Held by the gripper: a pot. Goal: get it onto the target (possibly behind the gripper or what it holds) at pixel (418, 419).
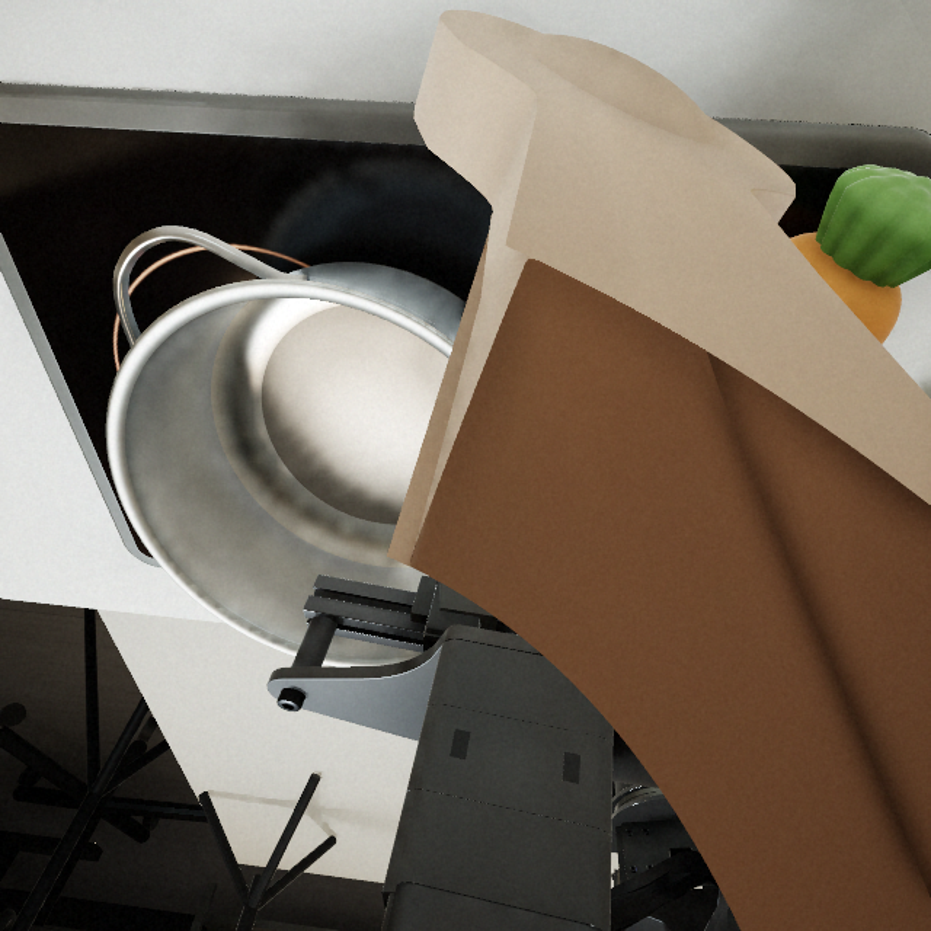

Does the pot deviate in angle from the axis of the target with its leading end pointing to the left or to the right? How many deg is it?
6 degrees right
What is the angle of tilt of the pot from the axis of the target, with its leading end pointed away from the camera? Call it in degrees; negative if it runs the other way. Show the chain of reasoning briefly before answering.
Leading end at [377, 424]
50 mm back along its center line: [324, 507]
If it were straight, that would be at [338, 526]
The difference has a component of 12.5 px nearer to the camera
At about 2.56 px/mm, that's 12.5 / 2.56 = 4.9 mm
Its tail end leans asin(4.9 / 50) = 6° that way, so its leading end points further from the camera
Answer: 6
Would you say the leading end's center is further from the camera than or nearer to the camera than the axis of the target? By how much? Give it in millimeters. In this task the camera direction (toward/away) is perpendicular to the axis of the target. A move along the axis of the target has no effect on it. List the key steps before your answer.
Leading end at [377, 424], target at [418, 419]
Gap along the axis ≈ 12.9 mm
Pushed straight on, it lands at [385, 403]
Its miss has a component of 4.1 px nearer to the camera
Scale that way ≈ 2.29 px/mm
Offset = 4.1 / 2.29 = 1.8 mm
Answer: 1.8 mm nearer
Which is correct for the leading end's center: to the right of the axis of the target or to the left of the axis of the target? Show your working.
Leading end at [377, 424], target at [418, 419]
Gap along the axis ≈ 12.9 mm
Pushed straight on, it lands at [385, 403]
Its miss has a component of 35.8 px to the left
Scale that way ≈ 2.82 px/mm
Offset = 35.8 / 2.82 = 12.7 mm
Answer: left
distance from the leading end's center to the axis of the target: 12.8 mm
